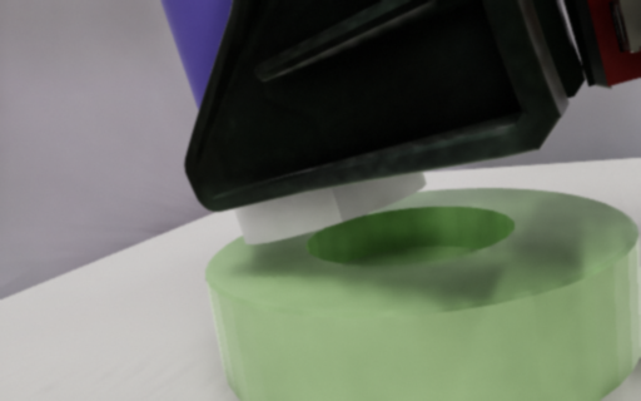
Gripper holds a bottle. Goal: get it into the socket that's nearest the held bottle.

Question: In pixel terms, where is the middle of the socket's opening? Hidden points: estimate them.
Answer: (406, 231)
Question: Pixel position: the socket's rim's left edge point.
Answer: (305, 244)
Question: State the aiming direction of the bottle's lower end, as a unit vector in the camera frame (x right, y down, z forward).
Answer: [0.31, 0.95, 0.08]
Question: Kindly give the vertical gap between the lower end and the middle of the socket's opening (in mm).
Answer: 8.2 mm
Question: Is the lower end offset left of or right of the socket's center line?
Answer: left
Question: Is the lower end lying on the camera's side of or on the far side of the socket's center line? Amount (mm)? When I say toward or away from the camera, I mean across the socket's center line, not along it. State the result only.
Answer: camera's side, 1.5 mm
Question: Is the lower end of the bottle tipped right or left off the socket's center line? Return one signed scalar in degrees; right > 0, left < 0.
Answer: 10.2
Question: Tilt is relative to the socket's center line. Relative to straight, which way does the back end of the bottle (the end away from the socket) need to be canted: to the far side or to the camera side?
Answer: Camera side
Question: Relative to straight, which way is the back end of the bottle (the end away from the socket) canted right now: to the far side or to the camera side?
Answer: Far side
